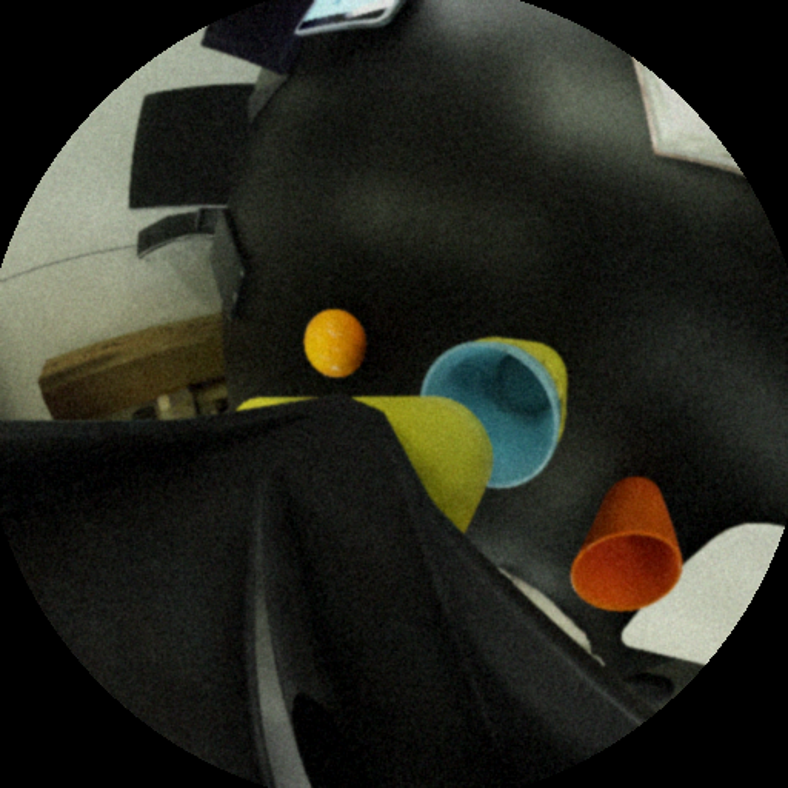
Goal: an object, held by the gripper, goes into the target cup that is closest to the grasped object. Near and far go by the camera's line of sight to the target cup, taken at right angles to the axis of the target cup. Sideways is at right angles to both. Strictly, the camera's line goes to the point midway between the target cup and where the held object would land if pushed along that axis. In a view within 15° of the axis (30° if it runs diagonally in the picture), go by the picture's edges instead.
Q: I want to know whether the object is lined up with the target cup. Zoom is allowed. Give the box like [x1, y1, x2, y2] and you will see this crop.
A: [310, 260, 620, 570]
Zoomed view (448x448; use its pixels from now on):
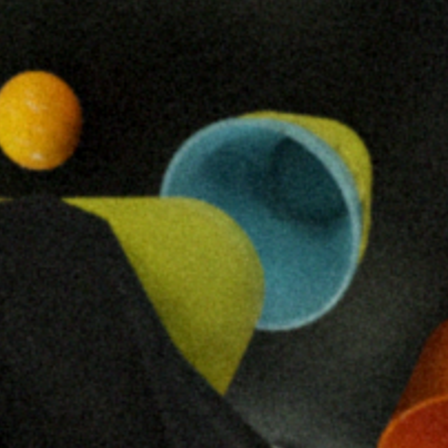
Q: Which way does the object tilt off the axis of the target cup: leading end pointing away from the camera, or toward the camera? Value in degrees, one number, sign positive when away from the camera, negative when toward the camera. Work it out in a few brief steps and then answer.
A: If it were straight, the object would be seen about 44° from end-on
It's seen about 34° from end-on
Its tail end leans 44 - 34 = 10° toward the camera, so its leading end points away from the camera
Answer: 10
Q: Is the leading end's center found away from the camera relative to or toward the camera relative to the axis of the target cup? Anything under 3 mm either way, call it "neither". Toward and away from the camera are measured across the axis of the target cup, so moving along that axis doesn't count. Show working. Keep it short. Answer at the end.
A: Leading end at [186, 279], target cup at [249, 232]
Gap along the axis ≈ 22.8 mm
Pushed straight in, it lands at [220, 253]
Its miss has a component of 35.5 px away from the camera
Scale that way ≈ 2.28 px/mm
Offset = 35.5 / 2.28 = 15.6 mm
Answer: Away
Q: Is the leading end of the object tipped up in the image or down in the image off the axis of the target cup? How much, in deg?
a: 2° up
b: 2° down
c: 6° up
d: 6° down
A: b
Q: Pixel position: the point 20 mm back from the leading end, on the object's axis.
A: [153, 300]
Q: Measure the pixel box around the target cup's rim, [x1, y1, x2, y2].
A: [165, 125, 352, 325]
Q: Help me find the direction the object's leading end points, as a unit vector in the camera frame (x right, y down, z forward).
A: [0.60, -0.14, 0.79]
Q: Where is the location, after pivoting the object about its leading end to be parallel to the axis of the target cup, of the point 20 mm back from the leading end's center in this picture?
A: [148, 307]
